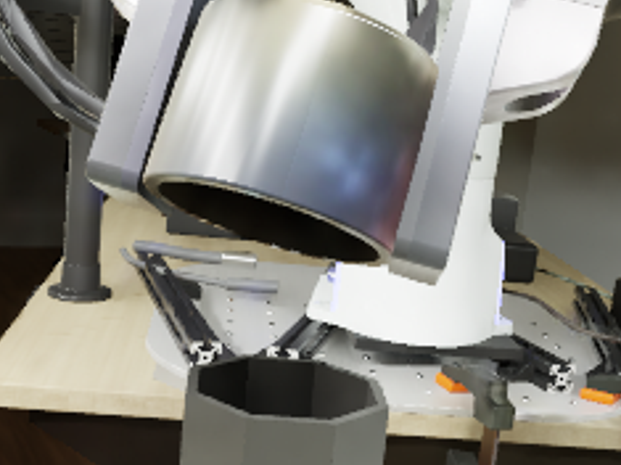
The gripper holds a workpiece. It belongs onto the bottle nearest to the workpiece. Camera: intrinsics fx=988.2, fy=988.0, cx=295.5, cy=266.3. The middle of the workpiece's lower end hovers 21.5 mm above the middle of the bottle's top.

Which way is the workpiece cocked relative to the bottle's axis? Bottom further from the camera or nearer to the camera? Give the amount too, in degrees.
19.2 degrees nearer

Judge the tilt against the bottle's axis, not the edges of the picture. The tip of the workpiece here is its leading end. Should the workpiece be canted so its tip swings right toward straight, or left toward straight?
Right
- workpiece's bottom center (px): x=267, y=226
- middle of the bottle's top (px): x=285, y=386
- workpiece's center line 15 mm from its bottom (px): x=301, y=117
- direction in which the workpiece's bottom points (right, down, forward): [-0.29, 0.95, -0.13]
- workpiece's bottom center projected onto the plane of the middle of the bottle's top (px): x=253, y=385
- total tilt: 22.2 degrees
